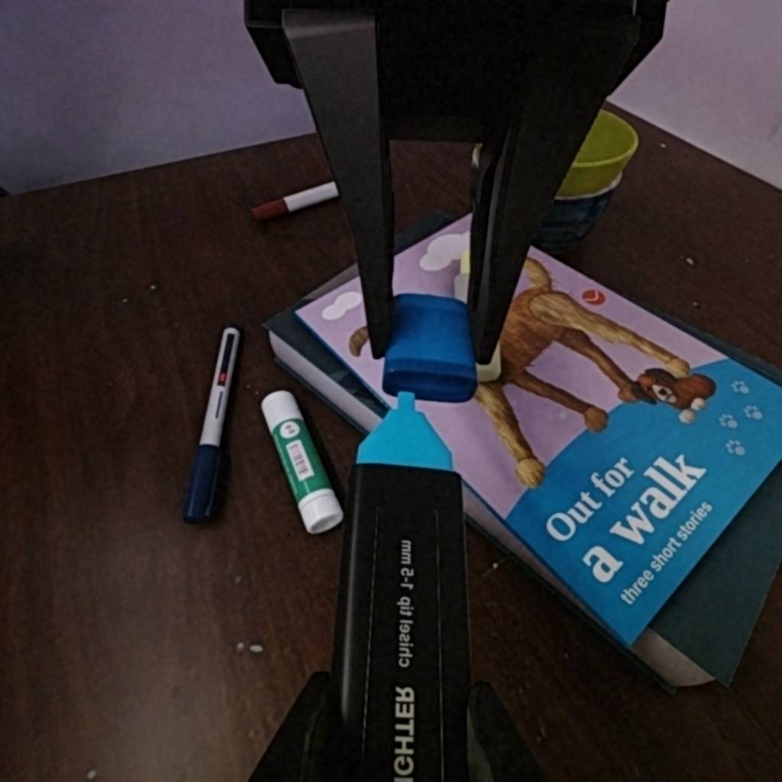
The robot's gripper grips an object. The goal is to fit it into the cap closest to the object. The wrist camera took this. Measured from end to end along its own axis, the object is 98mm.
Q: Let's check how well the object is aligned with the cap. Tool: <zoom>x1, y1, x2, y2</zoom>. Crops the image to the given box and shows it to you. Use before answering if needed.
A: <zoom>290, 300, 510, 520</zoom>
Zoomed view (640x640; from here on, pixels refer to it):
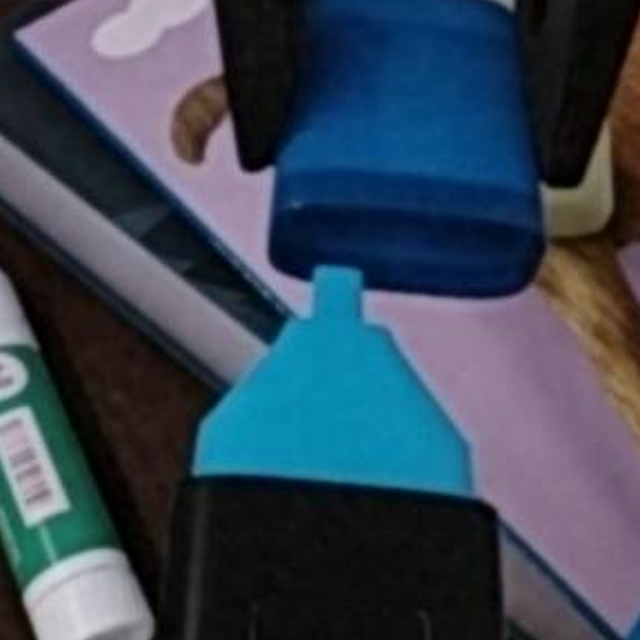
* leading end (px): (338, 267)
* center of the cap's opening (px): (405, 253)
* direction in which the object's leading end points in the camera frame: [0.04, -0.82, 0.58]
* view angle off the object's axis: 55 degrees
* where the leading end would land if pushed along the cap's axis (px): (338, 240)

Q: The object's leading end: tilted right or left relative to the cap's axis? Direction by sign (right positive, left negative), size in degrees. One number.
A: 0

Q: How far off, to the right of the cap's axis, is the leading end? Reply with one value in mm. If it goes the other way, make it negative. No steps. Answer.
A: -6

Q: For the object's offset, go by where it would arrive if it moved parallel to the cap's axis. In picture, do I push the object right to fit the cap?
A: Yes

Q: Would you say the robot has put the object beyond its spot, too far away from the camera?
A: No
